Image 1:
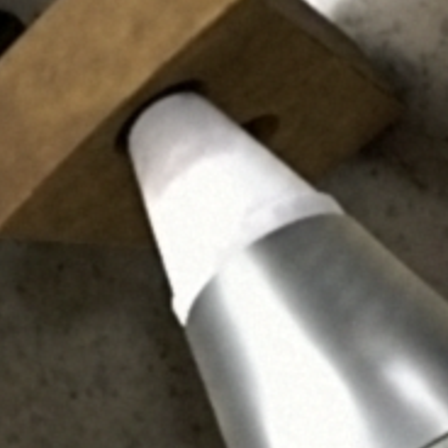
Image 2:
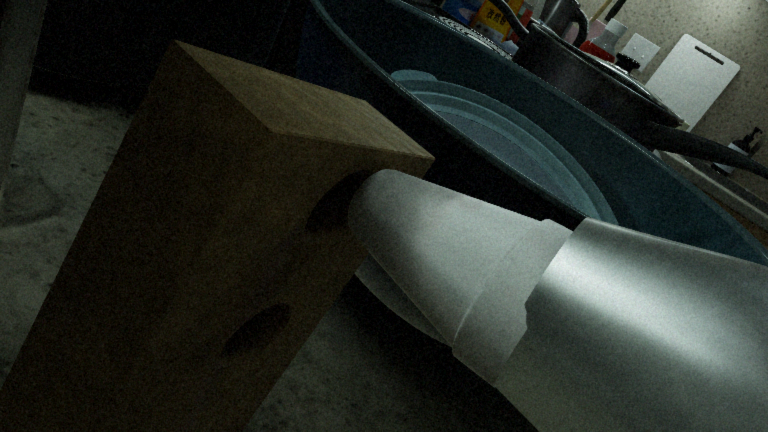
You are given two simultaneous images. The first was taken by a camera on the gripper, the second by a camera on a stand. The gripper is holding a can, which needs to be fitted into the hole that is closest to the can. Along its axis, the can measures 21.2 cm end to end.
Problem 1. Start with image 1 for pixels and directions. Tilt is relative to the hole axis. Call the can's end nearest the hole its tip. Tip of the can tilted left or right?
Right
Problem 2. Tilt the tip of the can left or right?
Left
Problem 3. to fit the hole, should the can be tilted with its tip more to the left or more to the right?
left
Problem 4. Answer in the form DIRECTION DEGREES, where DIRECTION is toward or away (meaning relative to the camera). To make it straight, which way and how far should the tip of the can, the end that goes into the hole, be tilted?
toward 9
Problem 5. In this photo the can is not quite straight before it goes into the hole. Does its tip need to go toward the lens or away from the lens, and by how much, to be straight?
Toward the lens, 9°
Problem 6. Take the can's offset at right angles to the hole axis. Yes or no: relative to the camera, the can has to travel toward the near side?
No
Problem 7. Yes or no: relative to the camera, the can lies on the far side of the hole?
No
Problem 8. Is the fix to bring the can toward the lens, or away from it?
Away from the lens, 5.5 mm.
